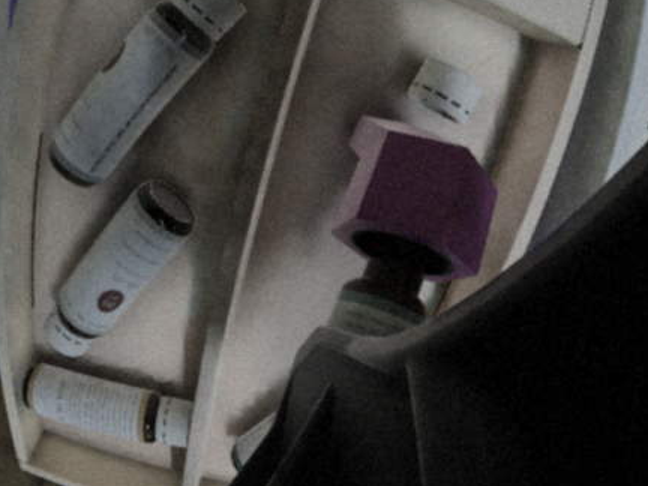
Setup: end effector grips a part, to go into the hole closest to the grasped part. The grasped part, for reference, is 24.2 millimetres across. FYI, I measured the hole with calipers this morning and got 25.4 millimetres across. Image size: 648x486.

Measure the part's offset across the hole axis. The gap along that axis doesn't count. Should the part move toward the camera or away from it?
toward
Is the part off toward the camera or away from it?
away
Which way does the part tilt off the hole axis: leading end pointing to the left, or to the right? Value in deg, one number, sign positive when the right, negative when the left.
1
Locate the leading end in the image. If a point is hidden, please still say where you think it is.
[395, 270]
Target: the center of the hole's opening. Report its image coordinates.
[401, 254]
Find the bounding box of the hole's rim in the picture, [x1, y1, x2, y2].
[355, 232, 449, 274]
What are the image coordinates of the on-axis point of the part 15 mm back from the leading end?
[376, 322]
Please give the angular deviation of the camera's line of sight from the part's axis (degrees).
75°
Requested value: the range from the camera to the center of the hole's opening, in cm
11.3 cm
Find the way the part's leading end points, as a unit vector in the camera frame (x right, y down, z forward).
[0.36, -0.87, 0.34]
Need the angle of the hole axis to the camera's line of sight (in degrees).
73°
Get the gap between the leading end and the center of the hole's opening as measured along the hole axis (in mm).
2.9 mm
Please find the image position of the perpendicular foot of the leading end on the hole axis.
[398, 265]
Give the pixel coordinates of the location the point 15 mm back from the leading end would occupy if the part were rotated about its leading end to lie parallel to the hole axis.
[377, 323]
